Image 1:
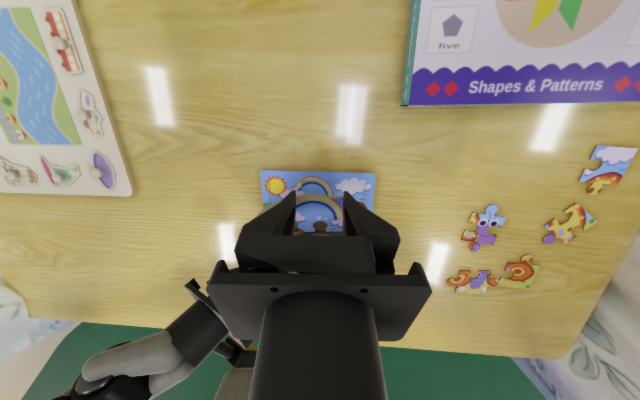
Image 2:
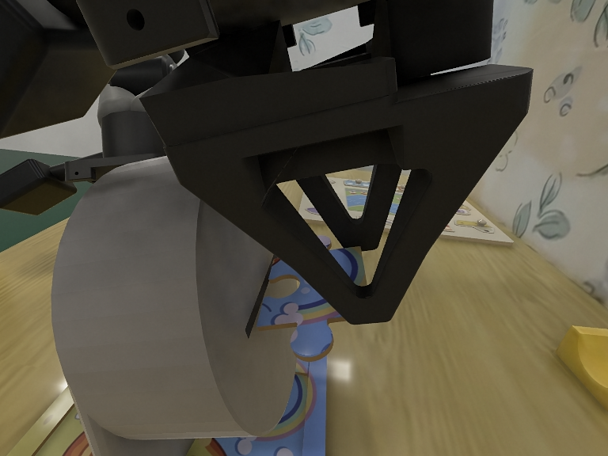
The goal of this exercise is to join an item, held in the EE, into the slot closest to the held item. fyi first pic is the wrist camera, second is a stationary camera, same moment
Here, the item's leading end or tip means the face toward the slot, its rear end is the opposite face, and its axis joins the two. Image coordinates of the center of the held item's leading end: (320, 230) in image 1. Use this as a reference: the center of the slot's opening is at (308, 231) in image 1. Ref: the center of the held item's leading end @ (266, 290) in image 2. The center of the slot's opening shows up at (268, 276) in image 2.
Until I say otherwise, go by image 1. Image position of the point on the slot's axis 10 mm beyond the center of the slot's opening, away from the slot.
(307, 223)
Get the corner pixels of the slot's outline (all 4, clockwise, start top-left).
(272, 226), (346, 232), (346, 235), (271, 230)
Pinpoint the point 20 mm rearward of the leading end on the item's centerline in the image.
(320, 216)
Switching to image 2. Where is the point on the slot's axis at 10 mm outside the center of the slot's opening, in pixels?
(288, 273)
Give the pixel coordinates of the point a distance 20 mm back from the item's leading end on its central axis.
(312, 283)
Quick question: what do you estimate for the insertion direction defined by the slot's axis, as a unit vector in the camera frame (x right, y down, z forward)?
[-0.97, 0.14, 0.17]
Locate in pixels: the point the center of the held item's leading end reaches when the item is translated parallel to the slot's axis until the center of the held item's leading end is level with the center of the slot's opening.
(261, 290)
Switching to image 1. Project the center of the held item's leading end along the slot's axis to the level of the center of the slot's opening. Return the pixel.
(320, 232)
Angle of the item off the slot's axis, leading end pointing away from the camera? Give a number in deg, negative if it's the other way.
1
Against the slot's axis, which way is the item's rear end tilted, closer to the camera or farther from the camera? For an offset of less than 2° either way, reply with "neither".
neither
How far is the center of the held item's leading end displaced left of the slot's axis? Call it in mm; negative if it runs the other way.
-12
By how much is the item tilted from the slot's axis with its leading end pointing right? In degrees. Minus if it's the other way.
1
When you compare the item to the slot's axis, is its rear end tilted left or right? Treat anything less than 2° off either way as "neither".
neither
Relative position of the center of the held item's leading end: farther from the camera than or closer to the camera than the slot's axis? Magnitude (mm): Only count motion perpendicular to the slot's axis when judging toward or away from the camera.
3 mm closer
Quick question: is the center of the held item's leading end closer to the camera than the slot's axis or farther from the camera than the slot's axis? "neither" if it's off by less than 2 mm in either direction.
closer
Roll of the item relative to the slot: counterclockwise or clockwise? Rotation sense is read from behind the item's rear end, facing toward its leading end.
counterclockwise
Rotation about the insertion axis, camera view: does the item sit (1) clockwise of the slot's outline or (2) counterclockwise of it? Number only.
2
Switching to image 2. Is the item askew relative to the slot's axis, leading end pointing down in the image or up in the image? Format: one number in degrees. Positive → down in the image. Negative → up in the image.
1
